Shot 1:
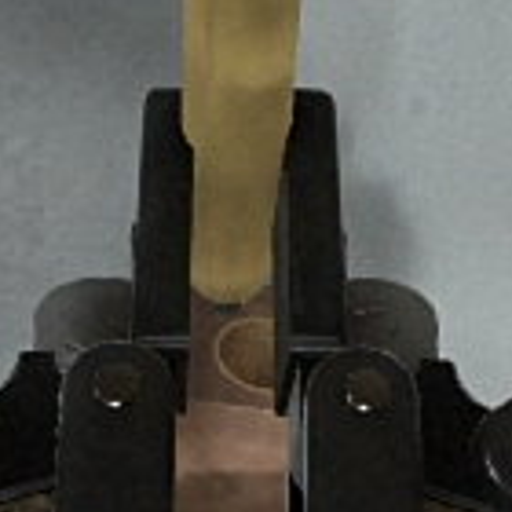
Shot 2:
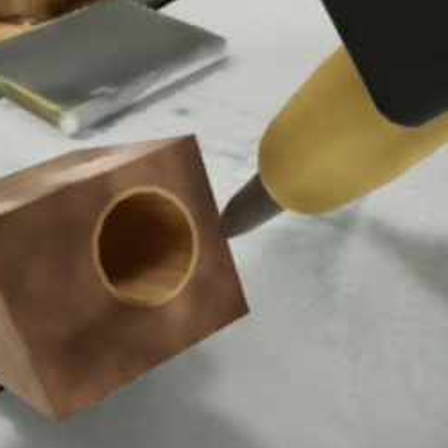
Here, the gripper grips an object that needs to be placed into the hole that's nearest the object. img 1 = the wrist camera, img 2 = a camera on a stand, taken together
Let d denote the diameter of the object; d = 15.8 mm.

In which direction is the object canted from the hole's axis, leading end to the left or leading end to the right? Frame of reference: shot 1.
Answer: right
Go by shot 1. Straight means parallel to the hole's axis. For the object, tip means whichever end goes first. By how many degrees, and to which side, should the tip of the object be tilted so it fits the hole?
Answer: 3° to the left
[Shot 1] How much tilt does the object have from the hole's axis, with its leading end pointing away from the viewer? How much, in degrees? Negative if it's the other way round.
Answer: 25
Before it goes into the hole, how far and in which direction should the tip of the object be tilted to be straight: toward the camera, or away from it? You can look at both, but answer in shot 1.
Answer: 25° toward the camera
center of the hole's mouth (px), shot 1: (265, 354)
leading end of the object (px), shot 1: (225, 310)
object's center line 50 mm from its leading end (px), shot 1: (232, 173)
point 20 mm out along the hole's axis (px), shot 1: (287, 274)
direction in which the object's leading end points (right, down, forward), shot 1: [-0.01, 0.42, 0.91]
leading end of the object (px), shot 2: (225, 228)
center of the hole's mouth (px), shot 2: (147, 247)
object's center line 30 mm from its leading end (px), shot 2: (352, 127)
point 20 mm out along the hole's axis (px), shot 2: (219, 255)
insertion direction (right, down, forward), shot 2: [-0.58, -0.16, 0.80]
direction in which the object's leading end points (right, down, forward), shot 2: [-0.51, 0.27, 0.82]
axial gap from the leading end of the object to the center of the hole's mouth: 9.6 mm
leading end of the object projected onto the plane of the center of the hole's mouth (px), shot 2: (191, 226)
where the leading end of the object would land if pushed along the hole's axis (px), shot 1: (217, 348)
